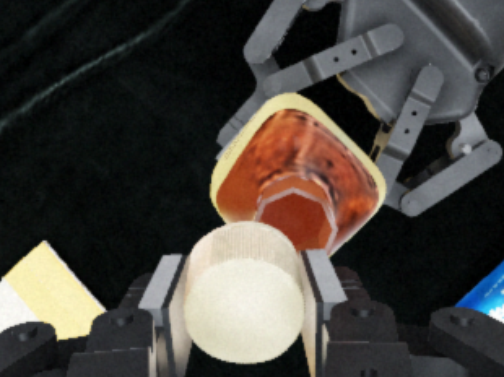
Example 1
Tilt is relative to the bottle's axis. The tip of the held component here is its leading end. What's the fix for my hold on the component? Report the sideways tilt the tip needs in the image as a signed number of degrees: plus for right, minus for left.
6°

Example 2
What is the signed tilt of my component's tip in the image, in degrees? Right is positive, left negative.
-6°

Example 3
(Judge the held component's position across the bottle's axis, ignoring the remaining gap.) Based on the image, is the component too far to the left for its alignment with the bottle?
Yes

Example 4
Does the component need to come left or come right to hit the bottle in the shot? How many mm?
Right, 12 mm

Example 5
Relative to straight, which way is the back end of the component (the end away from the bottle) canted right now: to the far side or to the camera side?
Far side

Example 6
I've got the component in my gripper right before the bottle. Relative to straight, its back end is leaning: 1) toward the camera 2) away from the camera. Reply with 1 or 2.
2

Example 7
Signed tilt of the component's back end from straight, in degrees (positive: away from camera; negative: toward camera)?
+4°

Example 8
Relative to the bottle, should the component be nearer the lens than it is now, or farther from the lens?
Nearer
